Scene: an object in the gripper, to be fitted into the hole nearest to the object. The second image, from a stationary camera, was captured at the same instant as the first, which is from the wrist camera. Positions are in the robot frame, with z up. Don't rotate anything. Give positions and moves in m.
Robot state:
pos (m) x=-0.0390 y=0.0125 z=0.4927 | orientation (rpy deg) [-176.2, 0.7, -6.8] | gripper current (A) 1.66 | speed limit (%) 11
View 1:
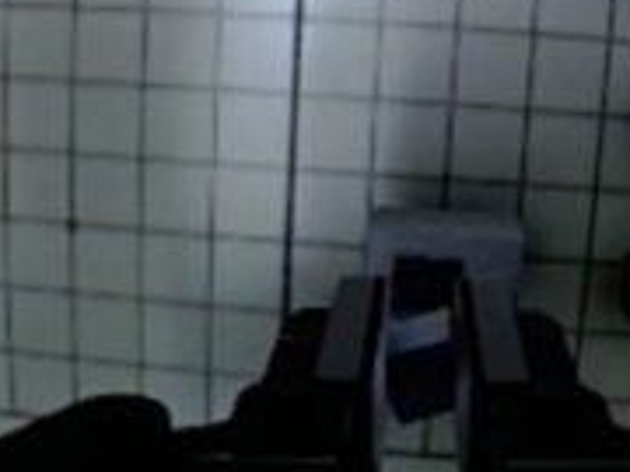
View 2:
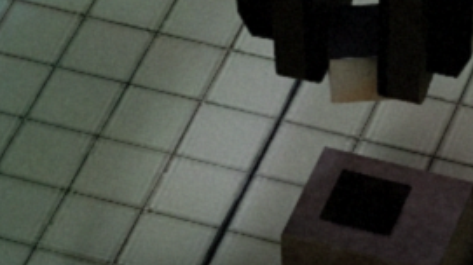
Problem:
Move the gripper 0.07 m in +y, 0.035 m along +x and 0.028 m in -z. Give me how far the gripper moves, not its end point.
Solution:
x=0.0350 y=0.0700 z=-0.0280

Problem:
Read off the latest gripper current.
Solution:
1.66 A
